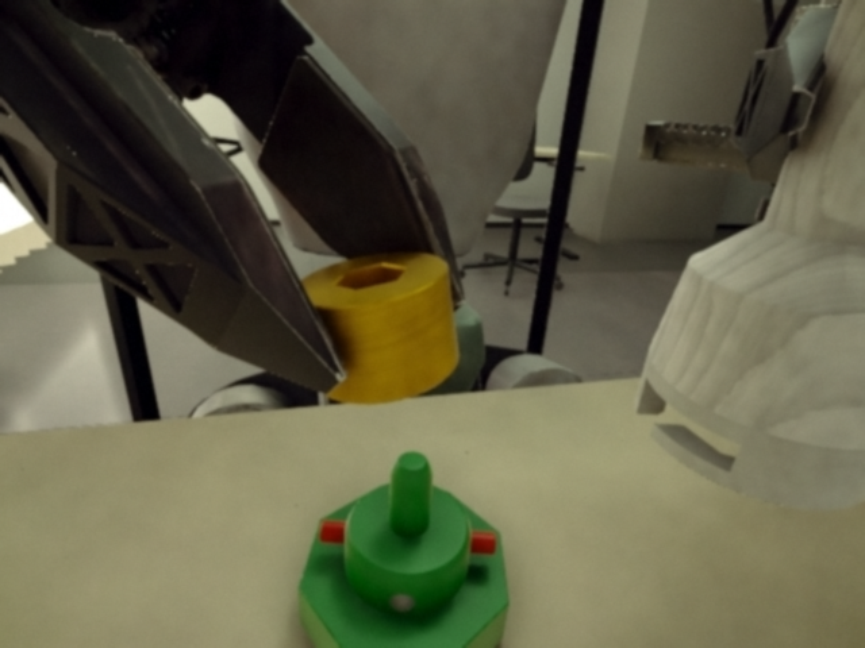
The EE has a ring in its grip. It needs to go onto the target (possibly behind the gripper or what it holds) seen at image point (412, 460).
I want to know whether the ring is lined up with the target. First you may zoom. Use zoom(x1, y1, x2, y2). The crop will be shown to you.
zoom(210, 210, 570, 570)
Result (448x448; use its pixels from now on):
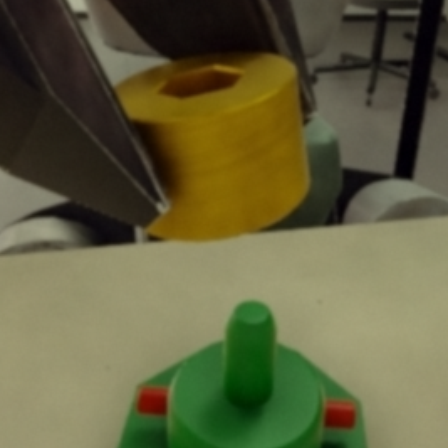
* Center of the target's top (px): (252, 311)
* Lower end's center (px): (221, 191)
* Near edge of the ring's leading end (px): (216, 242)
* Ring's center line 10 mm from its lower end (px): (208, 128)
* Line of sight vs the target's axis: 50°
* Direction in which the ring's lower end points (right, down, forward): [0.13, 0.90, 0.41]
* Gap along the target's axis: 23.4 mm
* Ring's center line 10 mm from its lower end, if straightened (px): (223, 127)
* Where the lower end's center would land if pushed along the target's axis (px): (217, 319)

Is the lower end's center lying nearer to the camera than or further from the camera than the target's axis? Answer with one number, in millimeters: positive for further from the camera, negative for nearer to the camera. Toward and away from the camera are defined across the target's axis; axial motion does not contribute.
-2.1

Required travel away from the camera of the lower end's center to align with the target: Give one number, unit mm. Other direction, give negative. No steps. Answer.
2.1

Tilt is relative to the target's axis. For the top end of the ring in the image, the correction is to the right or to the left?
right

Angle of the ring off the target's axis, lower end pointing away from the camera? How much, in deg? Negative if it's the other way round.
1

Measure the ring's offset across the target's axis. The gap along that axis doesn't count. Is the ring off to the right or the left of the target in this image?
The left

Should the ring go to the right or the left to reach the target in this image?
The right
